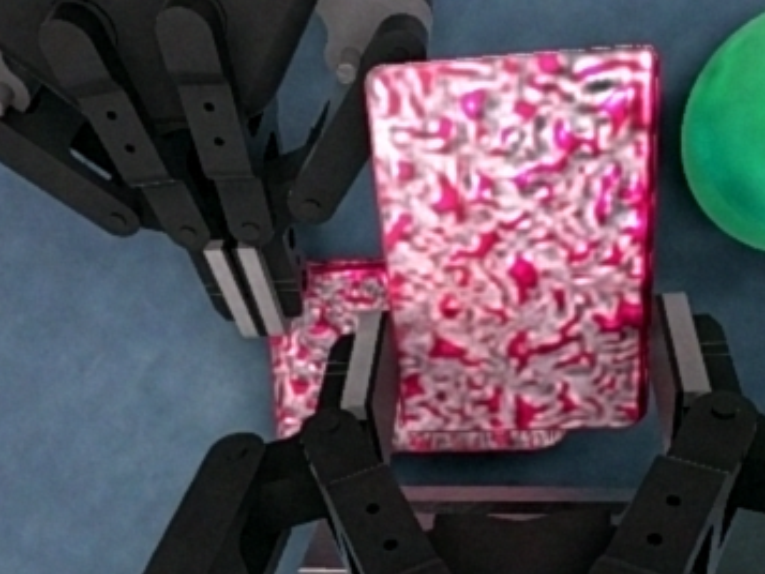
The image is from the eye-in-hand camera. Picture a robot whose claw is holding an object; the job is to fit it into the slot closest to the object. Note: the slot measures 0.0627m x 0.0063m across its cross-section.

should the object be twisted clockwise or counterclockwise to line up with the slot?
clockwise
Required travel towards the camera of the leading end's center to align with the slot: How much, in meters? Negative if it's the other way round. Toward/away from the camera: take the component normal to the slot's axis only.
-0.0017
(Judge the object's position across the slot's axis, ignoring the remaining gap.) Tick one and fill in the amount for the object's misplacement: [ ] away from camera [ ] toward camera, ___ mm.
Toward camera, 1.7 mm
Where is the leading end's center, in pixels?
[524, 429]
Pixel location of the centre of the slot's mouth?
[511, 507]
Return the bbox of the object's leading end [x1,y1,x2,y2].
[410, 420, 641, 436]
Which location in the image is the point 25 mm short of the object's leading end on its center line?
[521, 339]
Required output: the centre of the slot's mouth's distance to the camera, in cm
24.0 cm
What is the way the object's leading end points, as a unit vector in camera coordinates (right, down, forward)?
[0.10, 0.86, 0.50]
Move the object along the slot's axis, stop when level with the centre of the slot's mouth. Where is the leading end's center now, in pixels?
[527, 510]
